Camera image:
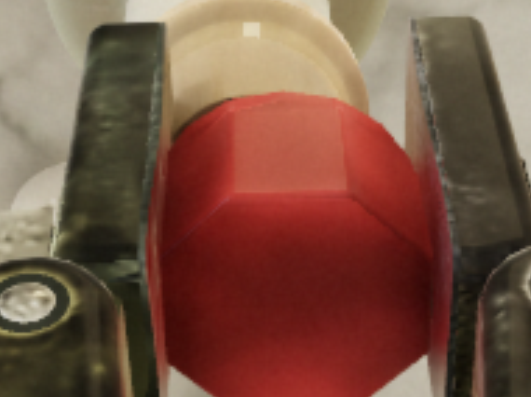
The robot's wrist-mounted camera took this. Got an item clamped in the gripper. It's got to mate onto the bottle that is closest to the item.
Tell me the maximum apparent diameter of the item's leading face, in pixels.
268

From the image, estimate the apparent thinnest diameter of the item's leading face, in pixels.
219

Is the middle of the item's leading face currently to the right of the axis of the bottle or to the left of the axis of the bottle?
Right

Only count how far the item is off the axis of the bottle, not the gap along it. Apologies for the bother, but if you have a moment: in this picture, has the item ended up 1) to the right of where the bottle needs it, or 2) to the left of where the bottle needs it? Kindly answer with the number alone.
1

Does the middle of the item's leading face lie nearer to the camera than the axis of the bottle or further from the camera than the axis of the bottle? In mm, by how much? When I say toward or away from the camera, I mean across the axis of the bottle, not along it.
0.0 mm

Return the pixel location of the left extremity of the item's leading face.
[152, 222]

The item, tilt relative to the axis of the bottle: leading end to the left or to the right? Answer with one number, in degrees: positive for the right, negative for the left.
5

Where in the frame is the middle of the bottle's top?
[252, 185]

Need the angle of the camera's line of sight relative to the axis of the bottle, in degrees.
21

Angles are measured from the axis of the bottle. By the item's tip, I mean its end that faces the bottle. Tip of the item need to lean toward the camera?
No

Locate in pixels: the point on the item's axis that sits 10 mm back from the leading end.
[289, 274]

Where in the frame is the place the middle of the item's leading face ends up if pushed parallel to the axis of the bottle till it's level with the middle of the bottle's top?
[280, 179]

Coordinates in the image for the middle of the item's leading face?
[285, 205]
